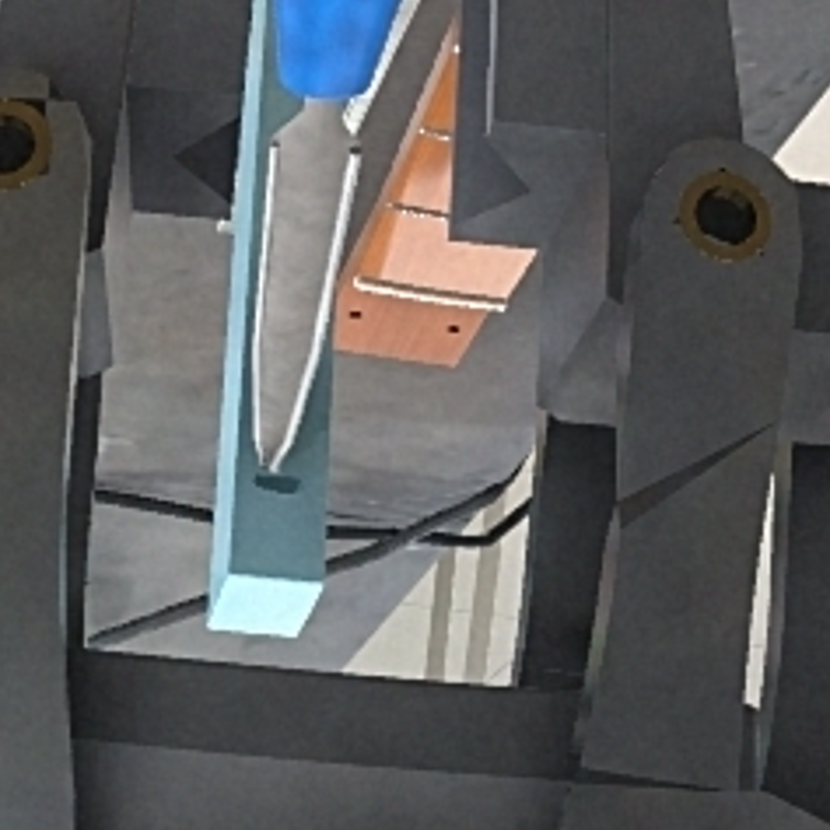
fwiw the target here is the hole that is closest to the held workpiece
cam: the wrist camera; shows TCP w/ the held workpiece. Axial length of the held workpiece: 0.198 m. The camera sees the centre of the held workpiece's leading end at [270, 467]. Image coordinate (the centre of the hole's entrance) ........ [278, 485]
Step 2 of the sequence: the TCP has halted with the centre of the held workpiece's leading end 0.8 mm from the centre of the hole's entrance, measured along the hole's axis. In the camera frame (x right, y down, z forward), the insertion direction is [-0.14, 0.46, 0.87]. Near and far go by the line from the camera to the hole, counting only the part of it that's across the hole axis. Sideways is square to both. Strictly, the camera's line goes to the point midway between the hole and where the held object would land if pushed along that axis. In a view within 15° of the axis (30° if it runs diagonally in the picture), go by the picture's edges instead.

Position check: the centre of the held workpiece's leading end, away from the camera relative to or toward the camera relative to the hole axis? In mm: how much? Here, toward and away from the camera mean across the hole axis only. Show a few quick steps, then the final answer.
Leading end at [270, 467], hole at [278, 485]
Gap along the axis ≈ 0.8 mm
Pushed straight in, it lands at [269, 469]
Its miss has a component of 11.3 px away from the camera
Scale that way ≈ 5.5 px/mm
Offset = 11.3 / 5.5 = 2.1 mm
So: Away, 2.1 mm

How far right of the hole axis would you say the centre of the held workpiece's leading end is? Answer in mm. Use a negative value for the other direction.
-2.4

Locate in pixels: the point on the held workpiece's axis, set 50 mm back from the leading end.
[290, 328]

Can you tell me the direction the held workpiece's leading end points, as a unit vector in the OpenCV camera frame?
[-0.05, 0.48, 0.88]

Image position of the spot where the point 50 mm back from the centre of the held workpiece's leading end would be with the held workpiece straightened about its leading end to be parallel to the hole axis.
[321, 333]

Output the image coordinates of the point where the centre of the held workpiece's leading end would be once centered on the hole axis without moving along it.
[279, 483]
